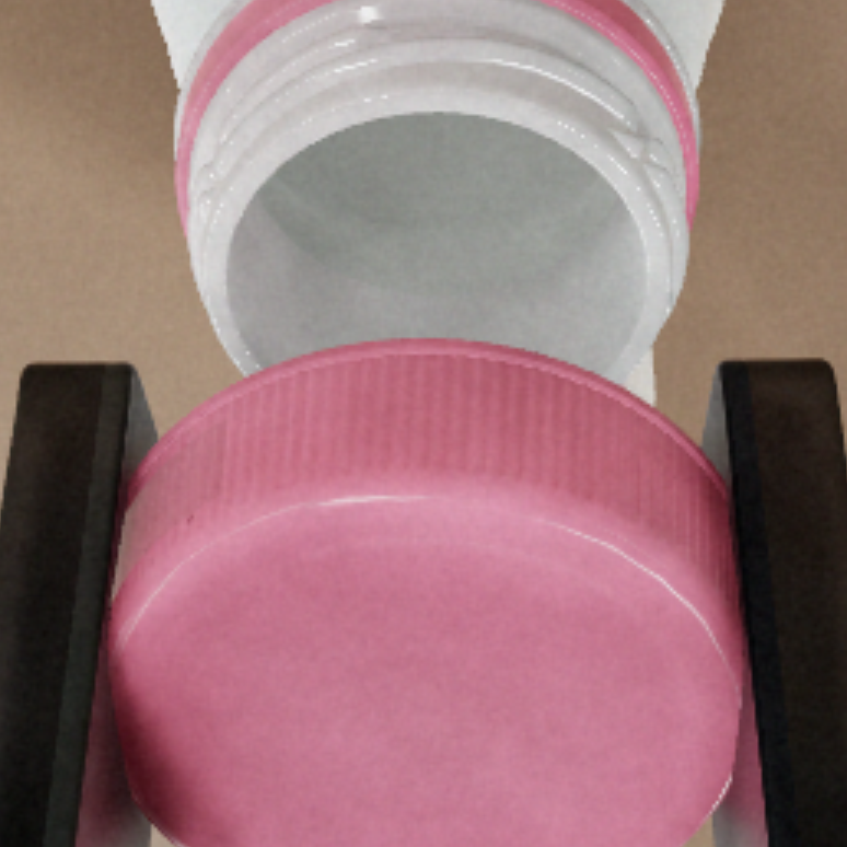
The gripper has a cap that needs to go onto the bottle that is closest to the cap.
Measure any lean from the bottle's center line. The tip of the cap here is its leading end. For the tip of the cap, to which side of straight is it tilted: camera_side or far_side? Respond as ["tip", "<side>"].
["tip", "far_side"]
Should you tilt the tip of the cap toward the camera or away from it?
toward
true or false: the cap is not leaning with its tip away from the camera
false
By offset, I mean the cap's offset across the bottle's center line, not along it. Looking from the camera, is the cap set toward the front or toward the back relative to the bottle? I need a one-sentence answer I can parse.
It is set toward the back.
